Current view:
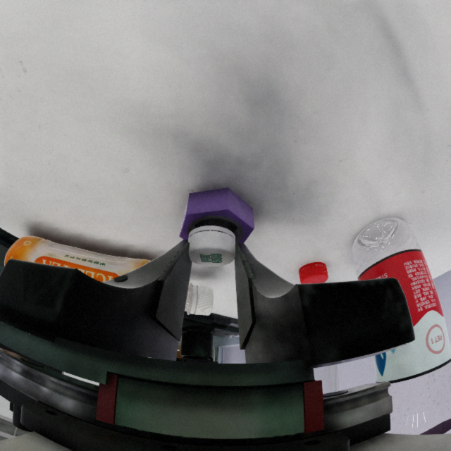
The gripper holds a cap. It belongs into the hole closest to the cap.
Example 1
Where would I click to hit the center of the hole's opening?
[215, 233]

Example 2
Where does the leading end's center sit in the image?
[212, 237]

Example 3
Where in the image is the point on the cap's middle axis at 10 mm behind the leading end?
[211, 251]

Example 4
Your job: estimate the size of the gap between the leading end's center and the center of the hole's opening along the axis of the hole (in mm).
3.7 mm

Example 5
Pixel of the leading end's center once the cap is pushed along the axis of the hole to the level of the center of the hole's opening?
[212, 233]

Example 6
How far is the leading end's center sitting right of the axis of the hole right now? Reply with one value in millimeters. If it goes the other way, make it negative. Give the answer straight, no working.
-2.1

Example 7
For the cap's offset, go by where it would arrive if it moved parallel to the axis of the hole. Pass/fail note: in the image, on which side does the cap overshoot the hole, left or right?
Left

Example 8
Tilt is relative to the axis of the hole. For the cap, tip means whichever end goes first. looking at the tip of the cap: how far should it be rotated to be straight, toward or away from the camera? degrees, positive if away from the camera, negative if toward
+6°

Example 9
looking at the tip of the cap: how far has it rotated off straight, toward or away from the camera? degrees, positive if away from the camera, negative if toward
-6°
